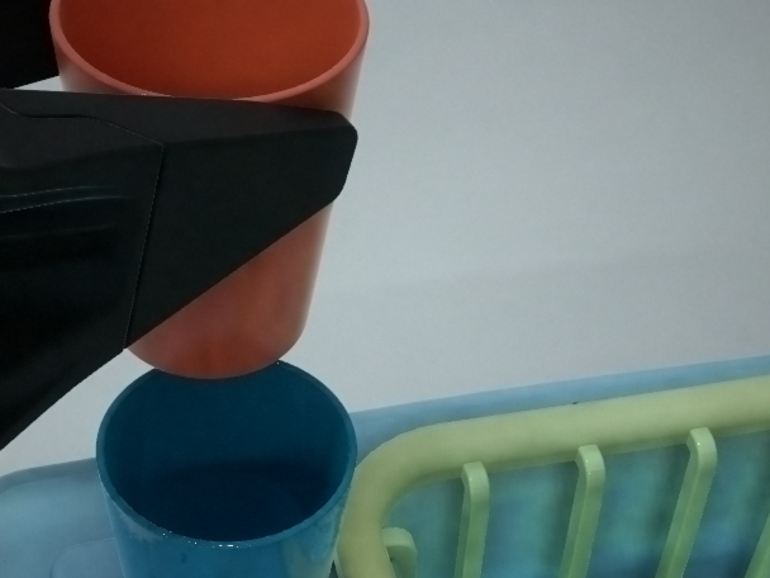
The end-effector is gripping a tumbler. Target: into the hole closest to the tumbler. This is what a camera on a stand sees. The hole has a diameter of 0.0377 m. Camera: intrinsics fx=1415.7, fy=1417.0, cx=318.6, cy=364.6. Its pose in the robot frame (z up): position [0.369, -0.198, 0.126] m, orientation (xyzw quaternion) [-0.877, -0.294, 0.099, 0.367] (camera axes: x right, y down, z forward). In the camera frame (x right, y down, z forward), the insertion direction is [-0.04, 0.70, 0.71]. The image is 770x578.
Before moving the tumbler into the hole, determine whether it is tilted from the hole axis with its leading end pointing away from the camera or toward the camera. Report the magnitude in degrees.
1 deg away

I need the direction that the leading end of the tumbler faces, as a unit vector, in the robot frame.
[-0.02, 0.00, -1.00]

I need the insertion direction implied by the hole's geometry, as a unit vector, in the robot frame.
[0.00, 0.00, -1.00]

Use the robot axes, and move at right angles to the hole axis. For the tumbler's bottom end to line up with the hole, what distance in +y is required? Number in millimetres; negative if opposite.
-8.8

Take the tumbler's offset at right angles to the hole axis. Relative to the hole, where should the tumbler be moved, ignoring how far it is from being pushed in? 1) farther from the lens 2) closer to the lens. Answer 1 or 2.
2

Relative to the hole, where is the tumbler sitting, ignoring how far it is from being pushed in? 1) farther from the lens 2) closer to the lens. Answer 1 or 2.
1

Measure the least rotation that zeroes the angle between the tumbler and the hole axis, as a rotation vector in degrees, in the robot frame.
[0, -1, 0]

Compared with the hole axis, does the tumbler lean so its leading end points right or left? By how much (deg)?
1 deg left

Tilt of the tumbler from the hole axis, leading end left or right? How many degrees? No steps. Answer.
1 deg left
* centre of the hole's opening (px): [227, 442]
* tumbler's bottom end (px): [209, 309]
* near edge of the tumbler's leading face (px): [209, 382]
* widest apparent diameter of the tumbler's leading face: 200 px
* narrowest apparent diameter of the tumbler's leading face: 138 px
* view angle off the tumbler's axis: 46 deg
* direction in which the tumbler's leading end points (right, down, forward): [-0.06, 0.69, 0.72]
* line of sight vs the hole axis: 41 deg
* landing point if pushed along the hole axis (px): [210, 380]
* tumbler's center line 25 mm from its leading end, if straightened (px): [206, 181]
